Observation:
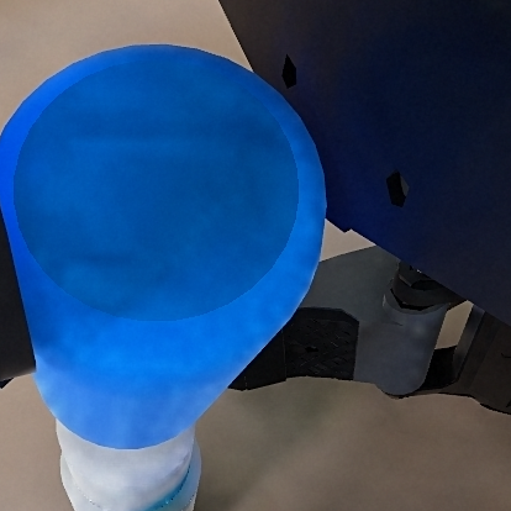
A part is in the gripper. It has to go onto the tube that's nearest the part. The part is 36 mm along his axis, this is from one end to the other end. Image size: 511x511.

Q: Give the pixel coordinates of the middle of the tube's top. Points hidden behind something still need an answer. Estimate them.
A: [124, 415]
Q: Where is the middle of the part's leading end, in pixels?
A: [126, 357]
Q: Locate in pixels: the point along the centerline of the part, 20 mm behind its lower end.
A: [137, 293]
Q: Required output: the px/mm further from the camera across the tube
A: 5.7
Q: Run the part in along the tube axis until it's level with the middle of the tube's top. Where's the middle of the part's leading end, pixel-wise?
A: [130, 407]
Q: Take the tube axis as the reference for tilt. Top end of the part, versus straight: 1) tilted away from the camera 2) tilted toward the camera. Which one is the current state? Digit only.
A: 2
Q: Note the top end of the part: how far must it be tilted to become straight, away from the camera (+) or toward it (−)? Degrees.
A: 17°
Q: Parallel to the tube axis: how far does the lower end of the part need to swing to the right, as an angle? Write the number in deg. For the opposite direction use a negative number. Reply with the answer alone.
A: +4
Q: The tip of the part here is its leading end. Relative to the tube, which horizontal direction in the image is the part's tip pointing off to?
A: Left
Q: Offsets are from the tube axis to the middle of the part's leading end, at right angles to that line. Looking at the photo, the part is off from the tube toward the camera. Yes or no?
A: No
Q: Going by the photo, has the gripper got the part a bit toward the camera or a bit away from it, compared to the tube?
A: A bit away from the camera, 1.3 mm.
